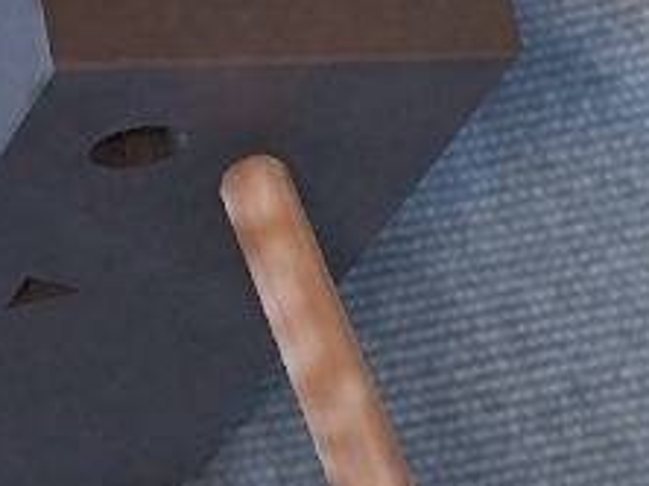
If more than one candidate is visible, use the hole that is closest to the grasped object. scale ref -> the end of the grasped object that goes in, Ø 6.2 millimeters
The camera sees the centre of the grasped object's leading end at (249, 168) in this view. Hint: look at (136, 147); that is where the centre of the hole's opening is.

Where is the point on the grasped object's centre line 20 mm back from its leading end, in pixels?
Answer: (328, 371)
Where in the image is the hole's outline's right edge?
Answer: (185, 138)
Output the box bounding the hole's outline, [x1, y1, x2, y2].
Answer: [87, 126, 185, 168]
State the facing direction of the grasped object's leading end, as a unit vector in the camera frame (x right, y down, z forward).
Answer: [-0.33, -0.78, 0.53]
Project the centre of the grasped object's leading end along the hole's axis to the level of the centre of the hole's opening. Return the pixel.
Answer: (243, 139)
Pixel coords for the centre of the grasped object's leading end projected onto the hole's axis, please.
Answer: (142, 176)
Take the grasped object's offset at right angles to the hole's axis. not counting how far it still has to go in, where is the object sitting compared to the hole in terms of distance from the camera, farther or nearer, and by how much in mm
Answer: farther, 2.5 mm
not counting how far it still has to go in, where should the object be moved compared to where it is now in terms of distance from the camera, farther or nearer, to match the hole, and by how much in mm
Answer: nearer, 2.5 mm
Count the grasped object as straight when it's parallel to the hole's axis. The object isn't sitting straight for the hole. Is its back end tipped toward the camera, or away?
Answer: Toward
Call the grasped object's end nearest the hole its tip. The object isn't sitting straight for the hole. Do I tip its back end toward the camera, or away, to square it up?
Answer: Away
